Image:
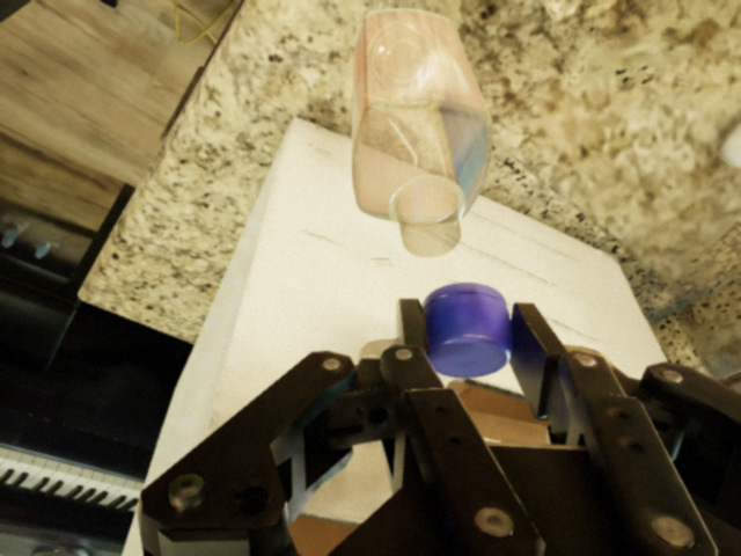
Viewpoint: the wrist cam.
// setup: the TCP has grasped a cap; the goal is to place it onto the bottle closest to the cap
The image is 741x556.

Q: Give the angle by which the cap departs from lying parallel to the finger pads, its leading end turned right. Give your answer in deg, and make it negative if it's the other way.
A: 0
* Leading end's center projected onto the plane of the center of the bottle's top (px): [451, 248]
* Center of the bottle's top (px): [431, 237]
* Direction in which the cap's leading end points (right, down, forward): [0.04, -0.80, 0.60]
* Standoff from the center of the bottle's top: 30.9 mm
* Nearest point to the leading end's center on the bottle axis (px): [440, 295]
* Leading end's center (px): [462, 306]
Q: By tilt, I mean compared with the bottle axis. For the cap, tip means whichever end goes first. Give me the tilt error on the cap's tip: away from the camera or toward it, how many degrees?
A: Toward the camera, 7°
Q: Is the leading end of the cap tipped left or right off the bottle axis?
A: Right
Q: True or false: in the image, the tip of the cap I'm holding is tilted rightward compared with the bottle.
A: True
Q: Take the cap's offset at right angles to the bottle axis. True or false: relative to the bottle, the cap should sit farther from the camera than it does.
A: False
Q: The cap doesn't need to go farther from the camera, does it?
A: No, it doesn't.
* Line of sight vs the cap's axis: 56°
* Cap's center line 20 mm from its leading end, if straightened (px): [472, 352]
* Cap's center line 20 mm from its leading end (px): [467, 356]
